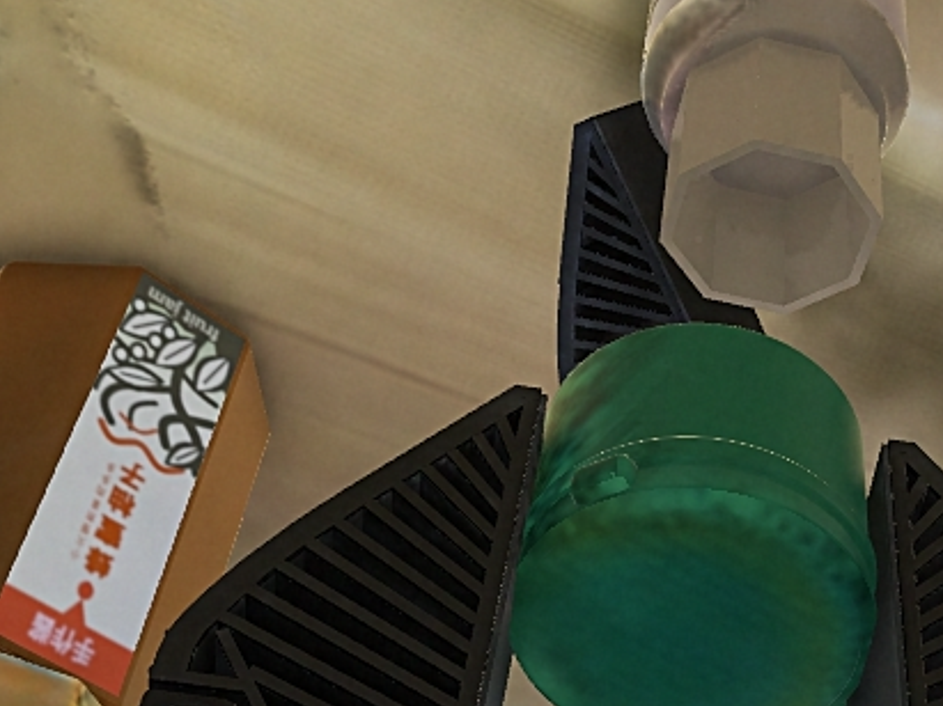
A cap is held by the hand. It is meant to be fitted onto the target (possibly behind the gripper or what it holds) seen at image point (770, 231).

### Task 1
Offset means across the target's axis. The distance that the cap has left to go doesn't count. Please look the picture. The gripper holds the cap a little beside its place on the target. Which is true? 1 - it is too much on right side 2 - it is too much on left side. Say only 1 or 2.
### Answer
2
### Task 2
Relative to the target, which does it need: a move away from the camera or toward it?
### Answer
away
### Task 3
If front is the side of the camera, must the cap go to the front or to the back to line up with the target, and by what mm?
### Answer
To the back, 6.2 mm.
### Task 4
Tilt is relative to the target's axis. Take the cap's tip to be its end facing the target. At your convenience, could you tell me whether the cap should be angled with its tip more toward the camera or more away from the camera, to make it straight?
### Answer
Toward
